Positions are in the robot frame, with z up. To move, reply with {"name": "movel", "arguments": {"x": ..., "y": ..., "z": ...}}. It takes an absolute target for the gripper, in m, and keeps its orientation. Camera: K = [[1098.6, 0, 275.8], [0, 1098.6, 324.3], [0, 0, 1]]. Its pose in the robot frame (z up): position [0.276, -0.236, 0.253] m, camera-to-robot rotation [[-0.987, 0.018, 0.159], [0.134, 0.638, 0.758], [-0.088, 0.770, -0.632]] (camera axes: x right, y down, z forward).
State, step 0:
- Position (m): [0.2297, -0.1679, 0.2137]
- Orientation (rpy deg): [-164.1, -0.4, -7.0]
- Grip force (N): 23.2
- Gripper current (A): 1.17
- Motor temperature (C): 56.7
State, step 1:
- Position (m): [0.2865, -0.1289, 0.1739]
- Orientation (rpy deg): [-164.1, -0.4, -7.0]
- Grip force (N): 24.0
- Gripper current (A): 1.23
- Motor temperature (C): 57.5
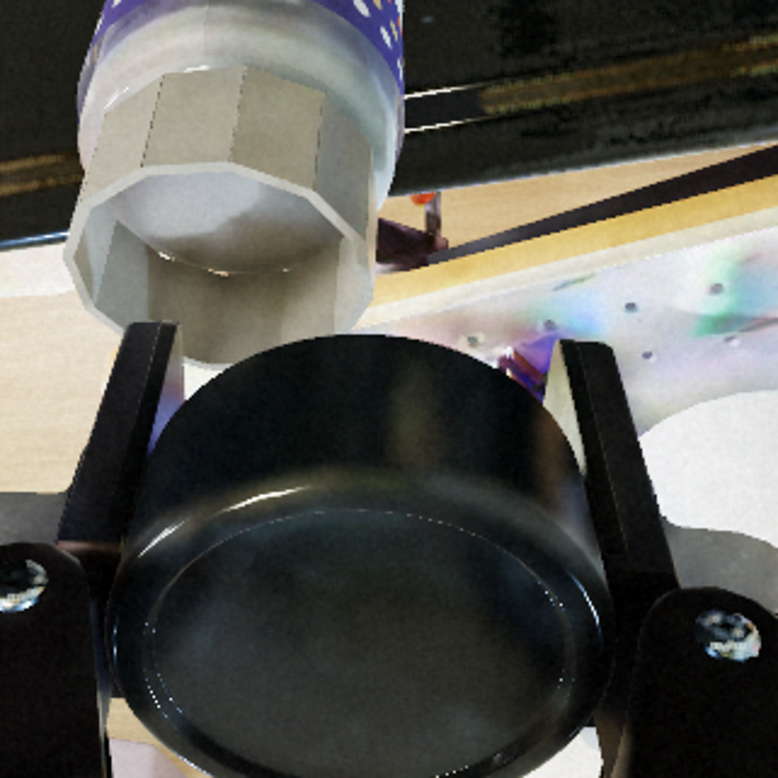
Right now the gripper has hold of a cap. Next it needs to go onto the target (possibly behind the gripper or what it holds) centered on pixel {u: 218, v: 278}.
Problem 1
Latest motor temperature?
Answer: 57.5 C
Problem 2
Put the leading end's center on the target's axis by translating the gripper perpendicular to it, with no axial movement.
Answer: {"name": "movel", "arguments": {"x": 0.3061, "y": -0.1286, "z": 0.1739}}
